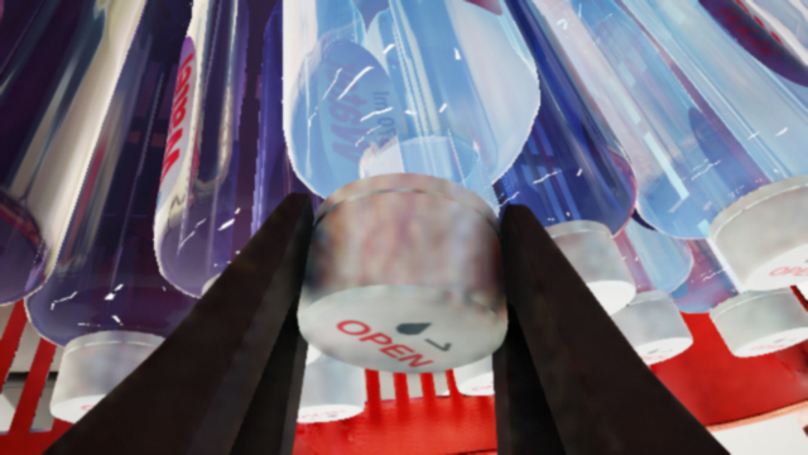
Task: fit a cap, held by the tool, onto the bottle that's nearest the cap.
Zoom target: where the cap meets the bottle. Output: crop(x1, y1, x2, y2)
crop(170, 75, 550, 455)
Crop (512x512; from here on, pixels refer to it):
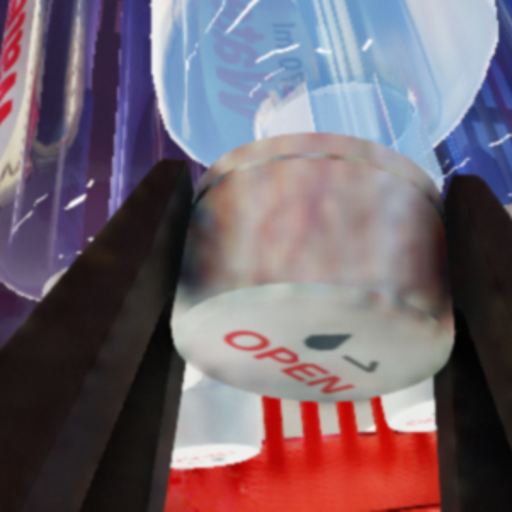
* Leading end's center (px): [317, 216]
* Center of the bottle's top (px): [356, 212]
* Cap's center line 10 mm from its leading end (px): [314, 283]
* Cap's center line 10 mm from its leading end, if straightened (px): [330, 283]

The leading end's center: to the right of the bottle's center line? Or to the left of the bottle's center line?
Left

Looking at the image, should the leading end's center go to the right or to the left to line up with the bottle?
Right

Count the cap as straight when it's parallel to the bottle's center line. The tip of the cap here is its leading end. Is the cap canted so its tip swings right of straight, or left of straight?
Right

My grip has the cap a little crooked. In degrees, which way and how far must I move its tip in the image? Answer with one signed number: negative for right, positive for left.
10°

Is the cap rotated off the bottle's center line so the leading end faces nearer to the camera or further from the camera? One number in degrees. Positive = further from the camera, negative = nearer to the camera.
3

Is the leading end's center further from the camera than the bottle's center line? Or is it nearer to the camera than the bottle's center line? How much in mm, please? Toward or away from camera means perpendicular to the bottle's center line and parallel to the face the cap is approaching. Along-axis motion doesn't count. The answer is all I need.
9.4 mm nearer

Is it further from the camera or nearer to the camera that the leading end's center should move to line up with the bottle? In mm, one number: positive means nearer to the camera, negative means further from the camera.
-9.4
